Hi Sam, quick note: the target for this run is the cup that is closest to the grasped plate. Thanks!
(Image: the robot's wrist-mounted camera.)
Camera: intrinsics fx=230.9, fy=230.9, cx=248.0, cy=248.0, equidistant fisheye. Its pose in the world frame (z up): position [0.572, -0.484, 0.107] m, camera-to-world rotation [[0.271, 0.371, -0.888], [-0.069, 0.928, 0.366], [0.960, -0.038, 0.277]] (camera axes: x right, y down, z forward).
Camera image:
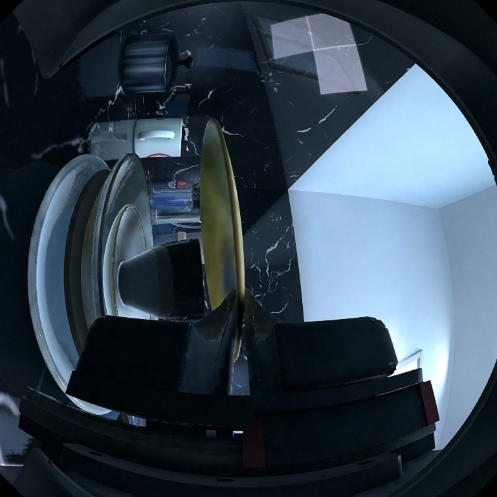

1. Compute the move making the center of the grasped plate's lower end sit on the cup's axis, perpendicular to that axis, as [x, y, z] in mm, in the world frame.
[18.4, 31.4, 0.0]

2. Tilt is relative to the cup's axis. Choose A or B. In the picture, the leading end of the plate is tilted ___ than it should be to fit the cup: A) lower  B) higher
A

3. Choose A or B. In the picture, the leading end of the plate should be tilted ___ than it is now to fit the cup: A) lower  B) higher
B

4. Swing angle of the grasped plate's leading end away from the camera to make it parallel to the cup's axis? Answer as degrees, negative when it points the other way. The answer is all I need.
-1

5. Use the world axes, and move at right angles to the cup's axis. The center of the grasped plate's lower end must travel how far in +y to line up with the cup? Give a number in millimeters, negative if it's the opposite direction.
31.4

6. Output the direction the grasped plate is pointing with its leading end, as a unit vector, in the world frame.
[0.01, 0.05, -1.00]

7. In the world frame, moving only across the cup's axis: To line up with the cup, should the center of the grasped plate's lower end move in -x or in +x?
+x

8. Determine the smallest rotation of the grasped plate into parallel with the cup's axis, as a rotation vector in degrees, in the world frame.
[-3, 0, 0]
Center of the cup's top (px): [200, 280]
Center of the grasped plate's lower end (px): [210, 241]
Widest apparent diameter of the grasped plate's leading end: 245 px
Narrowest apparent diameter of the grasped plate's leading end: 32 px
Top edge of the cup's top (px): [198, 237]
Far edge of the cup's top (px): [197, 277]
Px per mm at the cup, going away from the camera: 0.1
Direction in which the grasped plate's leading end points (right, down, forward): [-0.96, 0.09, -0.26]
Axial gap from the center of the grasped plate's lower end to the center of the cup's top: 11.8 mm
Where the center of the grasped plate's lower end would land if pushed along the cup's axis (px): [197, 241]
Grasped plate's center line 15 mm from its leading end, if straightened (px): [225, 240]
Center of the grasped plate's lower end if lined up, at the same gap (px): [212, 279]
